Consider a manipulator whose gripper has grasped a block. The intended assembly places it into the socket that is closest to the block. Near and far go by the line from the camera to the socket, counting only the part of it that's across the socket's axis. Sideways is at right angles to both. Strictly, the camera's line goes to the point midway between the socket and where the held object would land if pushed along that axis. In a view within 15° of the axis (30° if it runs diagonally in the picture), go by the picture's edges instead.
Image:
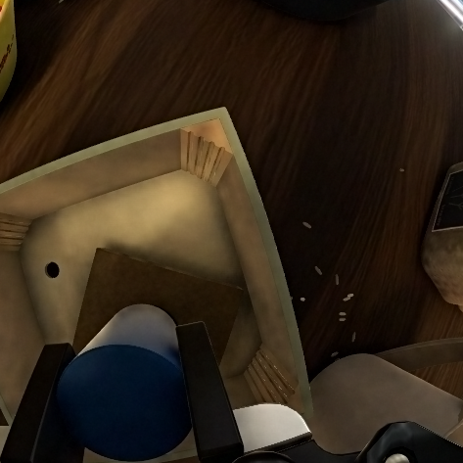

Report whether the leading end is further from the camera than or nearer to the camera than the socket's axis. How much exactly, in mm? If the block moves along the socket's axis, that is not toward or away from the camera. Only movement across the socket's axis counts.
6.1 mm nearer
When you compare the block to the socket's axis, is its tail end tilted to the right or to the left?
right
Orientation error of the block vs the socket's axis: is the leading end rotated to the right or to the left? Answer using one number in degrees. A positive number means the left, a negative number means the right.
3
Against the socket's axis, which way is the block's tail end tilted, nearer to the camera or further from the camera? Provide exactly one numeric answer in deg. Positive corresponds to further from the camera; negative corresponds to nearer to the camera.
-4
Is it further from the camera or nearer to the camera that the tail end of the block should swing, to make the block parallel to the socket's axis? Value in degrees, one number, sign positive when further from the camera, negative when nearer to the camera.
4
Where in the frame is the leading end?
[142, 339]
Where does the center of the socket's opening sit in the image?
[147, 335]
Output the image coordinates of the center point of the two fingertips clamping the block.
[130, 362]
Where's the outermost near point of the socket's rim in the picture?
[159, 306]
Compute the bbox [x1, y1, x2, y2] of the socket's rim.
[115, 304, 180, 365]
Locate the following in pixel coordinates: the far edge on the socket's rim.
[135, 362]
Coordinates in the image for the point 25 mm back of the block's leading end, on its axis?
[137, 359]
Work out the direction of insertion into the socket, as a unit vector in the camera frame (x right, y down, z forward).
[0.04, 0.08, 1.00]
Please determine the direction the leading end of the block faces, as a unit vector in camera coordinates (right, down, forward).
[-0.03, 0.13, 0.99]
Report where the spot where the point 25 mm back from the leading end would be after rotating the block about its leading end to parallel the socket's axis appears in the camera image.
[132, 362]
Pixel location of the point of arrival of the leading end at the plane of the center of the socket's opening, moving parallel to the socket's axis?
[149, 323]
